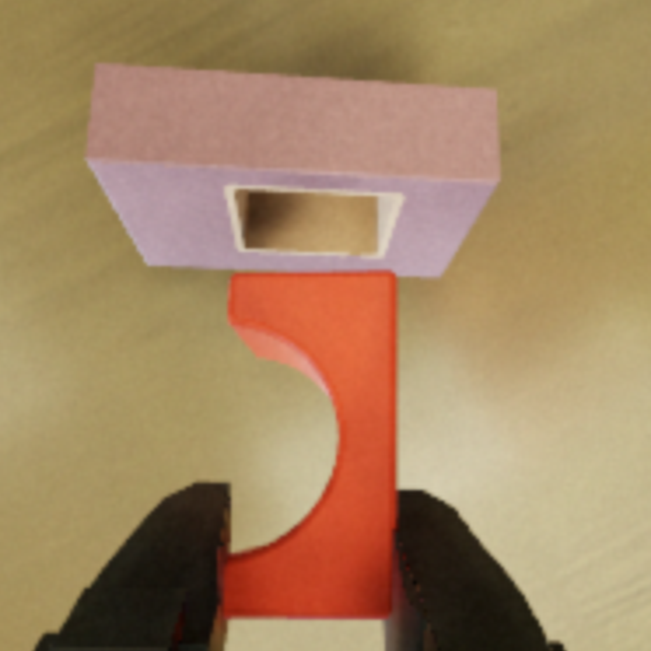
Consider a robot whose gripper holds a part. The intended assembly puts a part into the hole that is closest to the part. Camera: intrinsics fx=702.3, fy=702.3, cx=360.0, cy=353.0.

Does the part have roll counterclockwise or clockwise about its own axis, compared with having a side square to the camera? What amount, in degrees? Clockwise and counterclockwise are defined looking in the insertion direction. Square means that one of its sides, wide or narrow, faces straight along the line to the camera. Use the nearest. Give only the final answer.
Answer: 5° counterclockwise

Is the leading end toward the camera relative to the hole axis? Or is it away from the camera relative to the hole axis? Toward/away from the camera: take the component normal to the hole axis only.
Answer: toward

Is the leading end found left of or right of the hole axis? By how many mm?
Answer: 1.8 mm right

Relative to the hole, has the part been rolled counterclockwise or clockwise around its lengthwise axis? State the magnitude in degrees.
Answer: 7° counterclockwise
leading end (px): (319, 294)
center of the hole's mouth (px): (313, 225)
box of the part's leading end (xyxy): [228, 268, 397, 314]
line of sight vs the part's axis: 73°
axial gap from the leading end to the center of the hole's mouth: 23.6 mm
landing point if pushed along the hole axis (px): (322, 184)
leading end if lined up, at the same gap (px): (310, 322)
